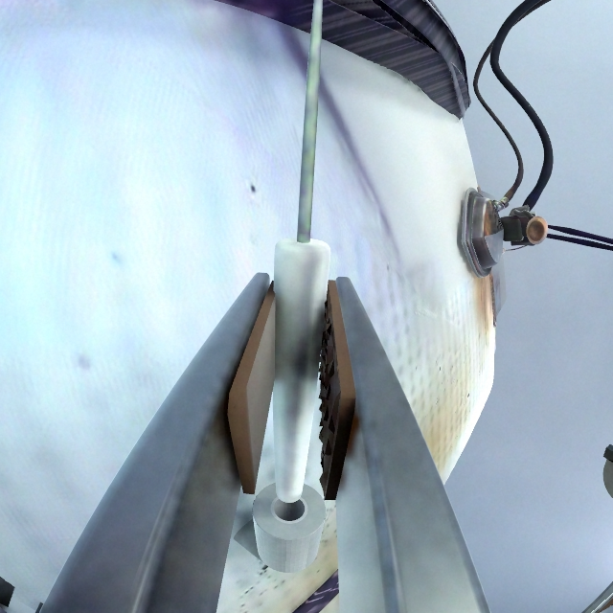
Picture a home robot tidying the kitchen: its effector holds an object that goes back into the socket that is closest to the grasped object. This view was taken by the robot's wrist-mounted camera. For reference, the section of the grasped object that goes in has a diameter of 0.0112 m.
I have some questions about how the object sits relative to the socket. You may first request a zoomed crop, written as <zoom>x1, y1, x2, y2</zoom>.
<zoom>240, 410, 370, 540</zoom>
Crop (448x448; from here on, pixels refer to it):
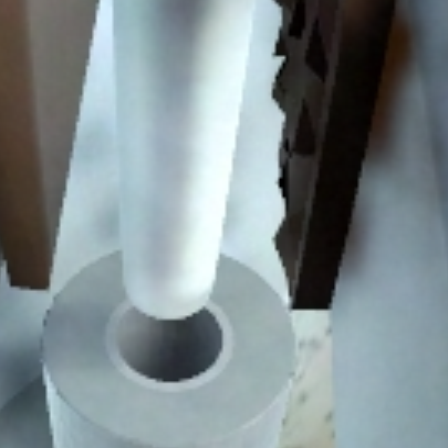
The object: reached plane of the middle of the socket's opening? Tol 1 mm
no
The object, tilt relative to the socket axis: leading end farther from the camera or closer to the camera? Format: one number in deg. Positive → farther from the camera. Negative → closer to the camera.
1.3
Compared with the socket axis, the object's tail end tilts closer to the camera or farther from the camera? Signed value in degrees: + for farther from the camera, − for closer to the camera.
-1.3
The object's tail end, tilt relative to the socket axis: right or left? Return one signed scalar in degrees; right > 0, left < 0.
0.3
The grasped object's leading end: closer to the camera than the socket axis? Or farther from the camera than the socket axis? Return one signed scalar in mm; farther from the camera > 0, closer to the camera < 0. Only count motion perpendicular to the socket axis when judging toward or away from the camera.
-2.4
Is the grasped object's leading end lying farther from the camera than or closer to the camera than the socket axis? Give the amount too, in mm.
closer, 2.4 mm
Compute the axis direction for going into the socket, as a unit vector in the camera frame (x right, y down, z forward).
[-0.06, 0.92, 0.38]
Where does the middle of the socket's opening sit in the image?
(169, 337)
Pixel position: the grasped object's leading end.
(168, 289)
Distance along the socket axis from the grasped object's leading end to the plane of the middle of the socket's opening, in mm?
15.2 mm
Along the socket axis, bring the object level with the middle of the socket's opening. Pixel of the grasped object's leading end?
(165, 352)
